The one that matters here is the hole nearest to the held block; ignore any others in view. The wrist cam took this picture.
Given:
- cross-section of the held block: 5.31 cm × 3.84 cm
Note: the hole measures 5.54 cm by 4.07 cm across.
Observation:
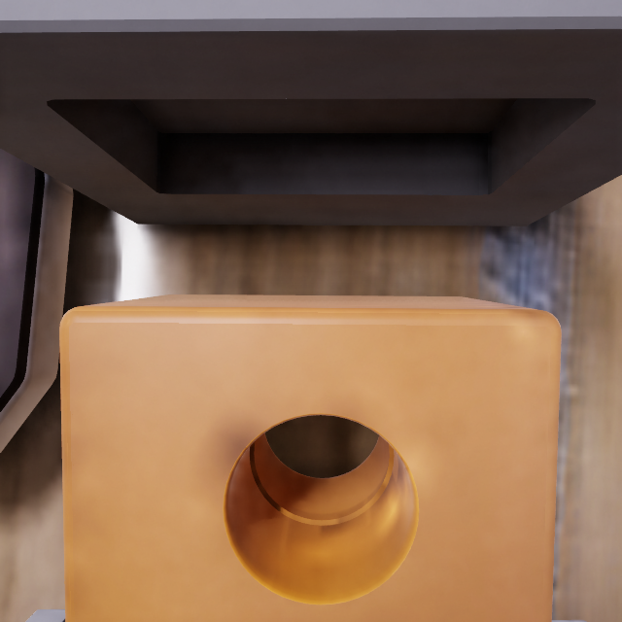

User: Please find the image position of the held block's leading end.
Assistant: [311, 300]
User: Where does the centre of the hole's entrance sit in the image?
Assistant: [320, 159]
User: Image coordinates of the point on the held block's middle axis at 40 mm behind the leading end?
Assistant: [310, 585]
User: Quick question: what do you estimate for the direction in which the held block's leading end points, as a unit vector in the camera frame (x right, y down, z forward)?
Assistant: [0.01, -1.00, -0.06]
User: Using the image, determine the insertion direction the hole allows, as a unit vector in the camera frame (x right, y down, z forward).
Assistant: [0.01, -1.00, 0.03]
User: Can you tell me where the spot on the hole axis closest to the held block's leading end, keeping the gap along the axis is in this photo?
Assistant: [318, 299]
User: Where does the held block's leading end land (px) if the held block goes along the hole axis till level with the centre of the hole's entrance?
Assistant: [313, 163]
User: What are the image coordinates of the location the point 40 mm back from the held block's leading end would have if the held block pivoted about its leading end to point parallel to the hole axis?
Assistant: [308, 599]
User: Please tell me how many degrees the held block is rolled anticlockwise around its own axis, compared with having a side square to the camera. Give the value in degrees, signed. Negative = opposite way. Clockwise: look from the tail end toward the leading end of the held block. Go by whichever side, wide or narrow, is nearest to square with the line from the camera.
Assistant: 1.2
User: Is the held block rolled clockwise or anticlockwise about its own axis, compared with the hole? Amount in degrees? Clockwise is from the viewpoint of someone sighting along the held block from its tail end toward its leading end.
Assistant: clockwise, 0.7°
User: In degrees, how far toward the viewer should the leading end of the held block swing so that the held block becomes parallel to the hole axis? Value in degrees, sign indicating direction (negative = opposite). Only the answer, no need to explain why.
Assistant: -5.6
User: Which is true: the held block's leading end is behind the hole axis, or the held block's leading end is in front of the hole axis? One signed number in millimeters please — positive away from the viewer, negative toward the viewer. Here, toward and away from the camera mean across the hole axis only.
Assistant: 2.2
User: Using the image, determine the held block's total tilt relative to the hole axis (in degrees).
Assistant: 5.6°
